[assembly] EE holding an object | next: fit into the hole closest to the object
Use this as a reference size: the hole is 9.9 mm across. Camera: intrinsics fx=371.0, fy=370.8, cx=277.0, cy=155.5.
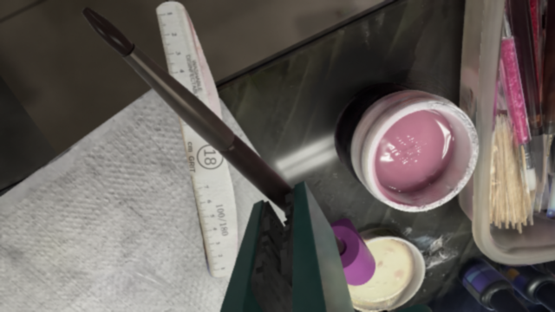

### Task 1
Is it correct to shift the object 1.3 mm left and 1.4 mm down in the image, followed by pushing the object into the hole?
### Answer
No. That move goes the wrong way. Move the object 1.3 mm left and 1.4 mm up in the image. Then push it straight in.
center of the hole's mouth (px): (337, 247)
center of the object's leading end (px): (339, 248)
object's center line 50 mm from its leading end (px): (301, 213)
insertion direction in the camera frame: [0.42, 0.49, 0.77]
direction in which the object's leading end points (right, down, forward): [0.43, 0.48, 0.77]
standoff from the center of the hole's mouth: 1.5 mm
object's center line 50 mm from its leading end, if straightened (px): (302, 212)
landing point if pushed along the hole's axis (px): (339, 249)
